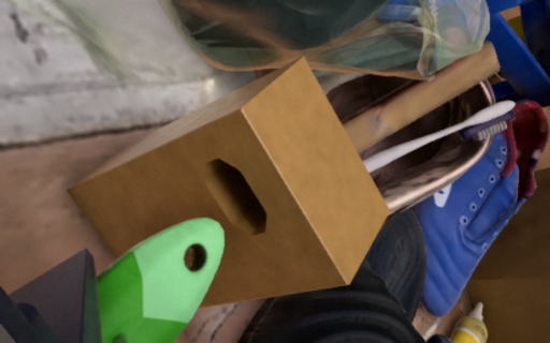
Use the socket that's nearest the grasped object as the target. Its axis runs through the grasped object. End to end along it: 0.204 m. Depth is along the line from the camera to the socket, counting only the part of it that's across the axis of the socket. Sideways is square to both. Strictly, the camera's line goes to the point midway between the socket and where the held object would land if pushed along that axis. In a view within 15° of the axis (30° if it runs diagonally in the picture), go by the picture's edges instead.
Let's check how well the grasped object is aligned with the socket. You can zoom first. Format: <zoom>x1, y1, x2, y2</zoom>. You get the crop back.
<zoom>70, 53, 360, 343</zoom>
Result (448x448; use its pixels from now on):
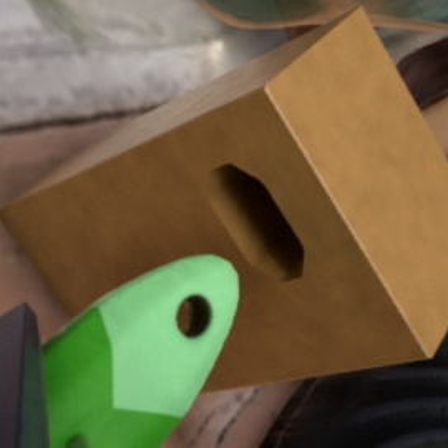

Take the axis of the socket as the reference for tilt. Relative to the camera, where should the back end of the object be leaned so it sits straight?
Toward the camera

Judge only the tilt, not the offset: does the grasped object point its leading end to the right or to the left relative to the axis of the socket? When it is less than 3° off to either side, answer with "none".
none
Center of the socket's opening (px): (255, 224)
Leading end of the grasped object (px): (227, 267)
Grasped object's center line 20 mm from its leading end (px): (164, 333)
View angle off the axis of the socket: 47°
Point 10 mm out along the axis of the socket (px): (230, 250)
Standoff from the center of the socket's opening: 14.1 mm
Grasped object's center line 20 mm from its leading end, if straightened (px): (169, 329)
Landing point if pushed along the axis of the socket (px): (262, 229)
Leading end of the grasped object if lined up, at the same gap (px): (220, 262)
